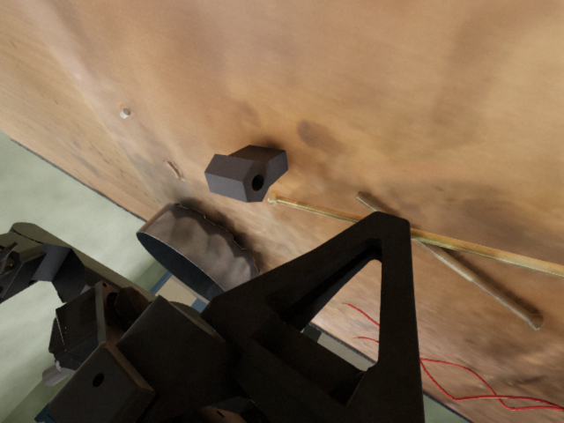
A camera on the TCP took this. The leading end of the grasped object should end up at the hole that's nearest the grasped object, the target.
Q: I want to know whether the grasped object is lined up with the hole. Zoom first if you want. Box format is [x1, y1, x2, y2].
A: [230, 130, 330, 230]
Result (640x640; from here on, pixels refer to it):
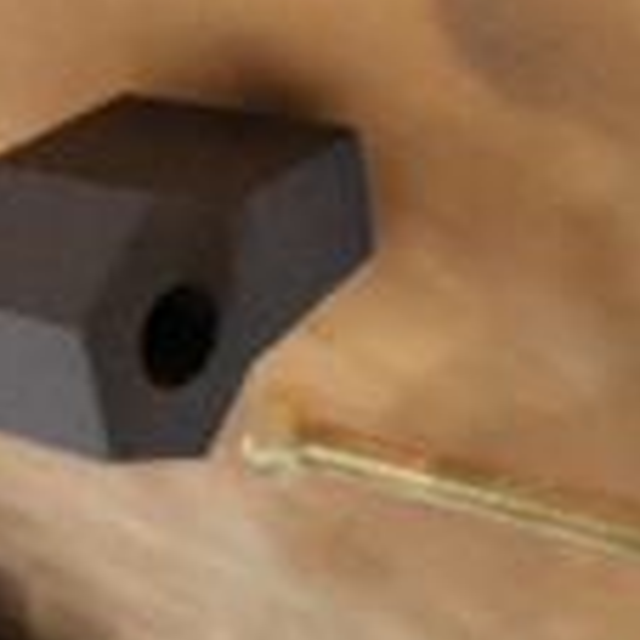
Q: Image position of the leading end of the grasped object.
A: x=269, y=431
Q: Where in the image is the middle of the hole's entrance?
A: x=180, y=335
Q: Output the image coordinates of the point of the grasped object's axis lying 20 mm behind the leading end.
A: x=488, y=488
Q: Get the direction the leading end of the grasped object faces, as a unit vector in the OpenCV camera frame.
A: [-0.84, -0.24, 0.49]
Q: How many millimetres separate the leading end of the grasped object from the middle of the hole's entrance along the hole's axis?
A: 9.4 mm
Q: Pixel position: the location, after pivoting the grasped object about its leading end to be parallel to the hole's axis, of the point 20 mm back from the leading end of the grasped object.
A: x=482, y=488
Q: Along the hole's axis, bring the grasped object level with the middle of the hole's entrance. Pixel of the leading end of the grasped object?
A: x=180, y=407
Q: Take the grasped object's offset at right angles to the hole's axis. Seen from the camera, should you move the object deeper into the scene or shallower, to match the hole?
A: Shallower
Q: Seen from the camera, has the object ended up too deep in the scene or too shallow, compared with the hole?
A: Too deep
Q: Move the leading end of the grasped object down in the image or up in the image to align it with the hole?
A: Up
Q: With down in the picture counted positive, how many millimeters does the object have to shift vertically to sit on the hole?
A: -5.8 mm
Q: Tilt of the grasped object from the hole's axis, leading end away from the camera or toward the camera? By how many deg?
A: Toward, 3 degrees
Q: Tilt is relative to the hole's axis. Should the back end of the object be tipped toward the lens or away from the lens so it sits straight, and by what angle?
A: Toward the lens, 3°
